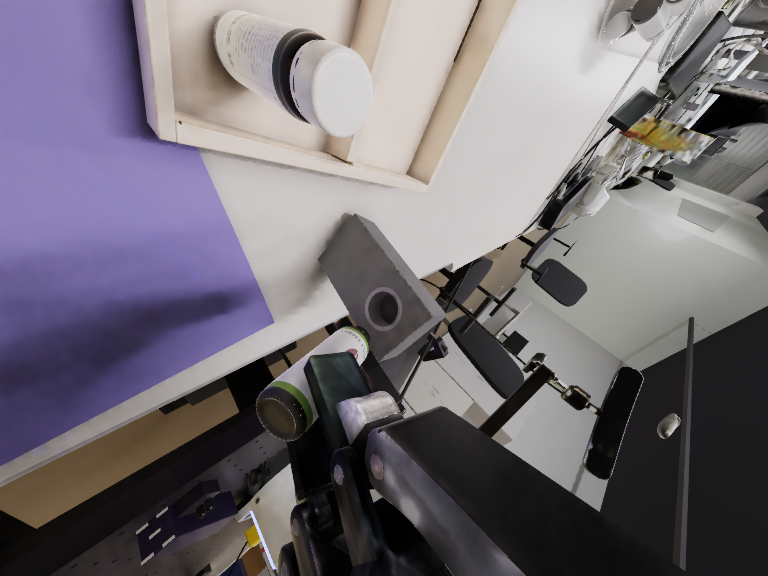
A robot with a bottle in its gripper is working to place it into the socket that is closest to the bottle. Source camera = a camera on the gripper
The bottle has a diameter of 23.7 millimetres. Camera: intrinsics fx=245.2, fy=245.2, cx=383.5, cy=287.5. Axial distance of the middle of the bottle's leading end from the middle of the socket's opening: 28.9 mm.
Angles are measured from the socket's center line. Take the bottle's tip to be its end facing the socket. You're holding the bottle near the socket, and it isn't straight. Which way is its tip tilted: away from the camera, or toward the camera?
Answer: away

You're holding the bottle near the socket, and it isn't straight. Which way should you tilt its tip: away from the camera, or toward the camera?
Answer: toward

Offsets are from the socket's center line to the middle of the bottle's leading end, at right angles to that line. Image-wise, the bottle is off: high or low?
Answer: Low

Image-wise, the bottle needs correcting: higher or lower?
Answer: Higher

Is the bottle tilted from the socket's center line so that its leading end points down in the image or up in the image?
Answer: Up
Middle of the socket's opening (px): (382, 308)
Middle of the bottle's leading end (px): (358, 337)
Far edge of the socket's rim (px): (368, 310)
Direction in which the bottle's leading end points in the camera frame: [0.35, -0.26, 0.90]
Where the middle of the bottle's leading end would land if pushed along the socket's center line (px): (383, 333)
